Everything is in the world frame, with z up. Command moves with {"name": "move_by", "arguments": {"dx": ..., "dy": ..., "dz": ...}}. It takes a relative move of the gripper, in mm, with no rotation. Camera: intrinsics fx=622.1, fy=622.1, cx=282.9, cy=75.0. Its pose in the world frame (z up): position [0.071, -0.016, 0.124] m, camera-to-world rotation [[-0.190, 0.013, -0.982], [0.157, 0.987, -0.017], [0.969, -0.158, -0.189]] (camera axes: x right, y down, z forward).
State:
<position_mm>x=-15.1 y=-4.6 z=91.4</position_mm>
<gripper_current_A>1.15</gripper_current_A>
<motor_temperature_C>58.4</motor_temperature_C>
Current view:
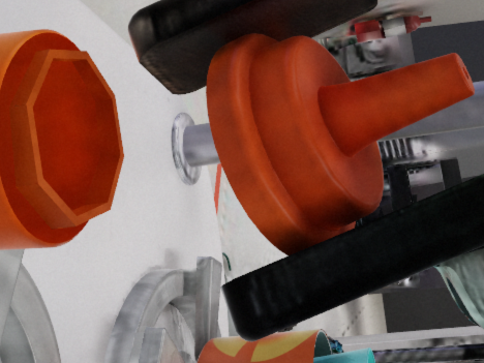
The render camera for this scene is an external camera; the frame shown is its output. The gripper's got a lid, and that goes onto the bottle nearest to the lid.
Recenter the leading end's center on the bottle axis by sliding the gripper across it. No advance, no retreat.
{"name": "move_by", "arguments": {"dx": 0.6, "dy": -6.6, "dz": 0.0}}
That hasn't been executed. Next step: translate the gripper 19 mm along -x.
{"name": "move_by", "arguments": {"dx": -19.0, "dy": 0.0, "dz": 0.0}}
